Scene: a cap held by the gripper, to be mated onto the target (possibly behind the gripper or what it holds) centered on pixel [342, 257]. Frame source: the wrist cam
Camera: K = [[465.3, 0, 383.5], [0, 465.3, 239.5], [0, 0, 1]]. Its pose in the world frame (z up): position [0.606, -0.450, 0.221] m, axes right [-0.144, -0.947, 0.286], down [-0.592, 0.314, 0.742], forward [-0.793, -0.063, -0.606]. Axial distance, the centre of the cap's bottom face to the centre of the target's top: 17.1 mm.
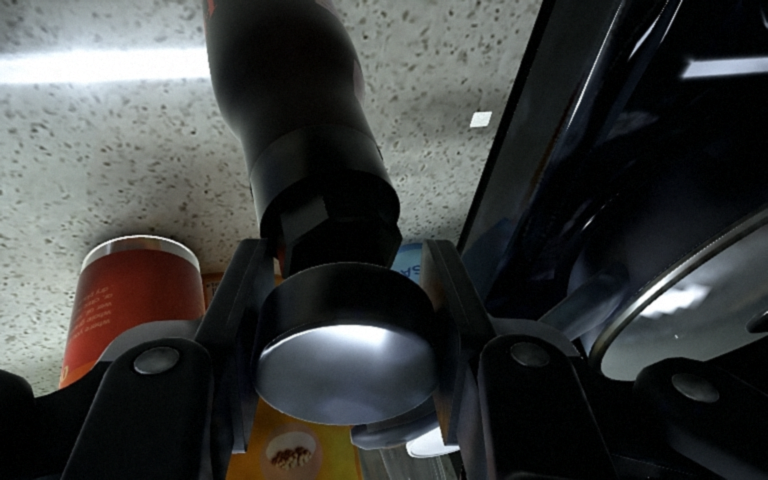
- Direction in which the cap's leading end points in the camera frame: [-0.06, -0.66, 0.75]
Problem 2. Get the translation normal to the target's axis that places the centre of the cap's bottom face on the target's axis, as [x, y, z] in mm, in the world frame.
[-3.2, -2.3, 0.0]
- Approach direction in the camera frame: [-0.29, -0.74, 0.61]
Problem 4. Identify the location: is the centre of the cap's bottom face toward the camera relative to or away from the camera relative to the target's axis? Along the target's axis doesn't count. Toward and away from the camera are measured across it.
Toward
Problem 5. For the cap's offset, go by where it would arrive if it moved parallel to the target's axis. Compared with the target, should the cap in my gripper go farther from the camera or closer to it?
It should go farther from the camera.
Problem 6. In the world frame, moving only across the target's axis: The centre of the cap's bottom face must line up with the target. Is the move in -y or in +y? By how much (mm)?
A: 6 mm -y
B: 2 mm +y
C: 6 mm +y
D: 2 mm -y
D
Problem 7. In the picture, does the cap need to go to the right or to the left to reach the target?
It needs to go to the right.
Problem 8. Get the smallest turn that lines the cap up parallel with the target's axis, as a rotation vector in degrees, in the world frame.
[12, -11, 0]
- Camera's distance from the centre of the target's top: 10.1 cm
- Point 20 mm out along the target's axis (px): [367, 338]
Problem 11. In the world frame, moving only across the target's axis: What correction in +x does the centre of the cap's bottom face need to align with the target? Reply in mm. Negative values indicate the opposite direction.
-3
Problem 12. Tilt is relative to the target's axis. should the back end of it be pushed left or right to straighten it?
right
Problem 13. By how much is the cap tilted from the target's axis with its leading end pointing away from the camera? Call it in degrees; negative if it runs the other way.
11
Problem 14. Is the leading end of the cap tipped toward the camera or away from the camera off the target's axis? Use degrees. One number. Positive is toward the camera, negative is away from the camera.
-11
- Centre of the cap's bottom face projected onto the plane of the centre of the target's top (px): [328, 252]
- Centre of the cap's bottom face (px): [348, 321]
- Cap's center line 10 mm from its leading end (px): [348, 368]
